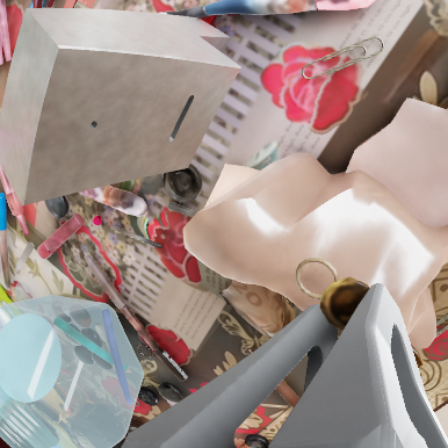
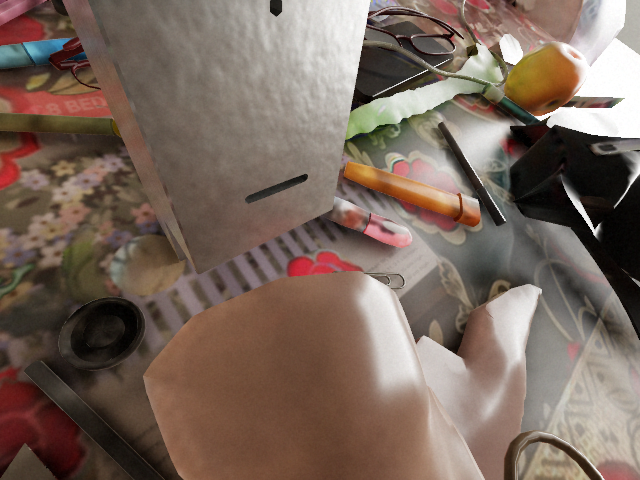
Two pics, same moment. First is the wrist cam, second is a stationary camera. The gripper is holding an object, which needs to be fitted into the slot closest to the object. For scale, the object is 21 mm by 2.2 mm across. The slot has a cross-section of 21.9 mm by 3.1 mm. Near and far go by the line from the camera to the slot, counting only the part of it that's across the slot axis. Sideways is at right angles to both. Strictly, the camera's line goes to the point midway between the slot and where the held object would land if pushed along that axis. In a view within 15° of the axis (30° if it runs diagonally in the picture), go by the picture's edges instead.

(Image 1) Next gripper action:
Tilt the object's rear end 4.0° closer to the camera, pivoting on its leading end. Move the object 9 mm up in the image. Then slide it straight in.
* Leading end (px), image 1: [299, 263]
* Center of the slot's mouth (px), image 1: [181, 118]
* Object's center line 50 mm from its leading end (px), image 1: [410, 356]
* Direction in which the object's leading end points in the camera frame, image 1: [-0.76, -0.65, 0.09]
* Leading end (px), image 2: [510, 443]
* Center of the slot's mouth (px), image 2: [278, 188]
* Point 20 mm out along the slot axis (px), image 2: [321, 228]
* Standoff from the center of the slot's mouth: 72 mm
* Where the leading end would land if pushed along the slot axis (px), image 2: [253, 183]
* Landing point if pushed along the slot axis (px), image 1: [164, 136]
